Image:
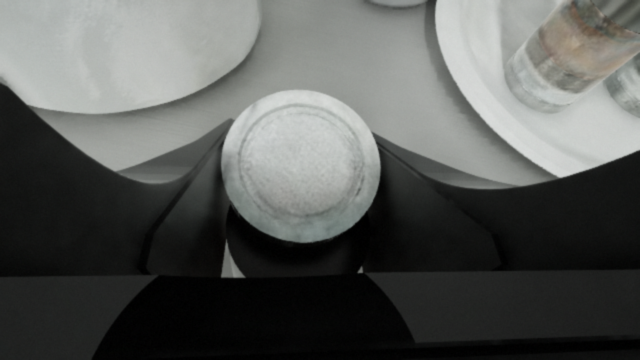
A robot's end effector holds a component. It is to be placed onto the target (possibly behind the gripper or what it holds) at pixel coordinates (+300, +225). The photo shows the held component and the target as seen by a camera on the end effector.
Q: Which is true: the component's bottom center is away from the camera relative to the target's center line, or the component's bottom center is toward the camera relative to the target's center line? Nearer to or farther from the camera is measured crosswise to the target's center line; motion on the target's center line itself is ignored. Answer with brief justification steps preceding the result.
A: Bottom at (298, 175), target at (300, 225)
Gap along the axis ≈ 3.6 mm
Pushed straight on, it lands at (297, 180)
Its miss has a component of 41.5 px away from the camera
Scale that way ≈ 3.27 px/mm
Offset = 41.5 / 3.27 = 12.7 mm
Final answer: away
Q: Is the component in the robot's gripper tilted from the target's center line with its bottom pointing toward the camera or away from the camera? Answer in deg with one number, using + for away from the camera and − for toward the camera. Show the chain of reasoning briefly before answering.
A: If it were straight, the component would be seen about 26° from end-on
It's seen about 16° from end-on
Its tail end leans 26 - 16 = 10° toward the camera, so its bottom points away from the camera
Final answer: 10
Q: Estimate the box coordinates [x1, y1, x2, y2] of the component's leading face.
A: [225, 109, 367, 247]
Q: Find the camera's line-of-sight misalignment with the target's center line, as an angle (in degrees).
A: 19°
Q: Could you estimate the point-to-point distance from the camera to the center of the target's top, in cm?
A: 10.8 cm
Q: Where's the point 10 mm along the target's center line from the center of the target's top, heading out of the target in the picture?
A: (305, 213)
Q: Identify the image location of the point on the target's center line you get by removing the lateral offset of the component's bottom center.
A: (301, 221)
